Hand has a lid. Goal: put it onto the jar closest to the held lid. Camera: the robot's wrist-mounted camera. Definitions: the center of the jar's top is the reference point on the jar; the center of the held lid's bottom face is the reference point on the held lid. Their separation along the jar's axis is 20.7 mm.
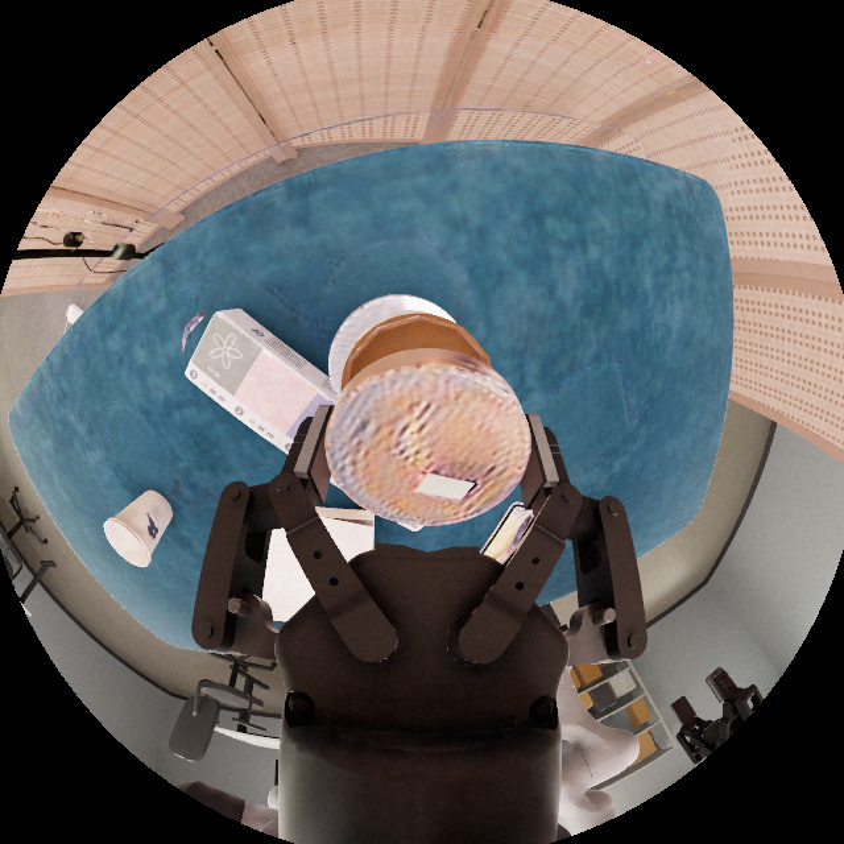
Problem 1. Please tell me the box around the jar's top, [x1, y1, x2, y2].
[341, 317, 496, 466]
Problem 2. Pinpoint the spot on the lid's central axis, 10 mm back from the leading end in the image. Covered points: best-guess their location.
(427, 455)
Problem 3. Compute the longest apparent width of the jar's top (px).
156 px
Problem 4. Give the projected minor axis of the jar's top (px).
146 px
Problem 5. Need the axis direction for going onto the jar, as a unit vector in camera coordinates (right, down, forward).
[-0.13, -0.38, 0.91]
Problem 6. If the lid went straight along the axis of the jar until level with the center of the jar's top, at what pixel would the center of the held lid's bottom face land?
(421, 421)
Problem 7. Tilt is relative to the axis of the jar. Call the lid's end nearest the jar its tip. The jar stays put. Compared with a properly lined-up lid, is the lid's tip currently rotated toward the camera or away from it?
The tip is rotated 8° toward the camera.
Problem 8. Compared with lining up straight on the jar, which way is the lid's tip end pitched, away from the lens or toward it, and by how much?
Toward the lens, 8°
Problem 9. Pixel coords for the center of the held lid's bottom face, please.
(427, 440)
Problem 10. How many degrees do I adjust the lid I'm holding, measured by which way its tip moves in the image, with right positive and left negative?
-11°
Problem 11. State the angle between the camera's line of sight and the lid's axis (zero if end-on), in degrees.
37°
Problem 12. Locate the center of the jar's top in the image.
(421, 397)
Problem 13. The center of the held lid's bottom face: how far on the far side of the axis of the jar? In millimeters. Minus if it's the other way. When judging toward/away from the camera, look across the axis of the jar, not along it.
+11.9
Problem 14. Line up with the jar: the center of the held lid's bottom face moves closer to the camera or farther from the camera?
Closer
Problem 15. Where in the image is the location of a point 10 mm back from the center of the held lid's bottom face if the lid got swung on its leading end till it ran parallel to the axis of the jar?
(431, 451)
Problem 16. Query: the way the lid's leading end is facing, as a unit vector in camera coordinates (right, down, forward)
[0.01, -0.56, 0.83]
